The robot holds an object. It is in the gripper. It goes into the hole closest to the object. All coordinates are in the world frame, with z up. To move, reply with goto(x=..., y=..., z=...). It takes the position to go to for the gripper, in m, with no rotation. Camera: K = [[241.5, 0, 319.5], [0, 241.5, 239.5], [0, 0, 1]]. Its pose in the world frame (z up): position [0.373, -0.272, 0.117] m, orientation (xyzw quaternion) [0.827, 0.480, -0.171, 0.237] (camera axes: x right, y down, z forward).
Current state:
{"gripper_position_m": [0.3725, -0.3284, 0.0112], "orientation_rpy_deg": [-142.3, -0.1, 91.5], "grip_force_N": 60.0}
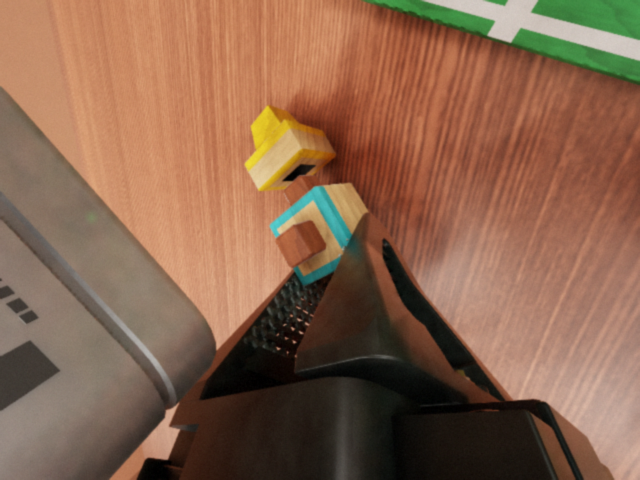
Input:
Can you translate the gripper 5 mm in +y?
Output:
goto(x=0.3725, y=-0.3234, z=0.0112)
